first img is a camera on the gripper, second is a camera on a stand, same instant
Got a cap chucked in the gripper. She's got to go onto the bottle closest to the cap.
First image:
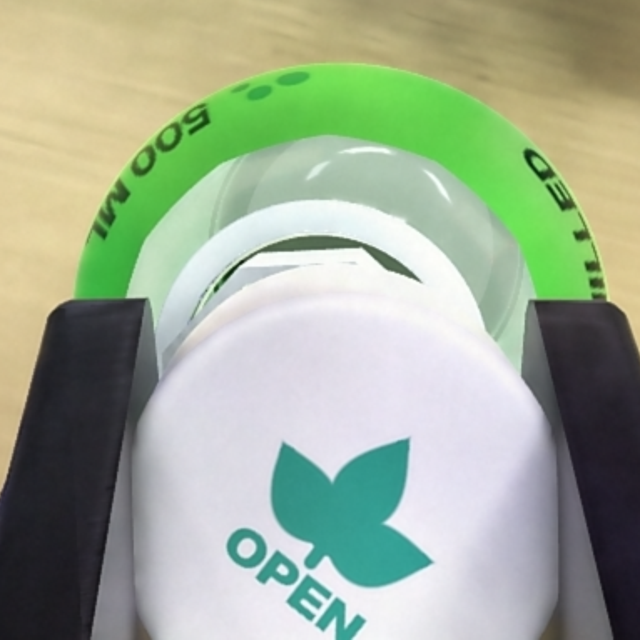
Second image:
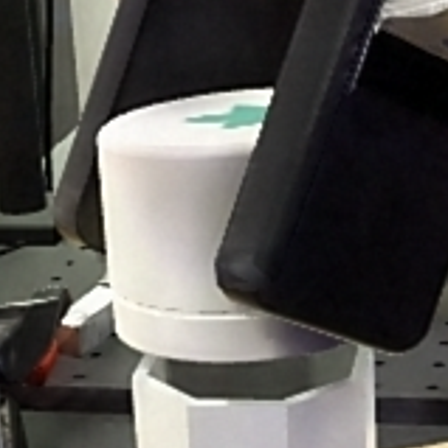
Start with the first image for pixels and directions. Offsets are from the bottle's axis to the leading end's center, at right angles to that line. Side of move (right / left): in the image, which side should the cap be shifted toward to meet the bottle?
Left
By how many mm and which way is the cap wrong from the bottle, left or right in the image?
3 mm right
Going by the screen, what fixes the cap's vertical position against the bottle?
Bring it higher
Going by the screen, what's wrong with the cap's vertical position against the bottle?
It's low
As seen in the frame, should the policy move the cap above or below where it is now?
Above
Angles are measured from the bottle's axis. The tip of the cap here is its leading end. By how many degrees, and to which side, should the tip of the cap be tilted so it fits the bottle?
3° to the right
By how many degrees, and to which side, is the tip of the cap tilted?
3° to the left
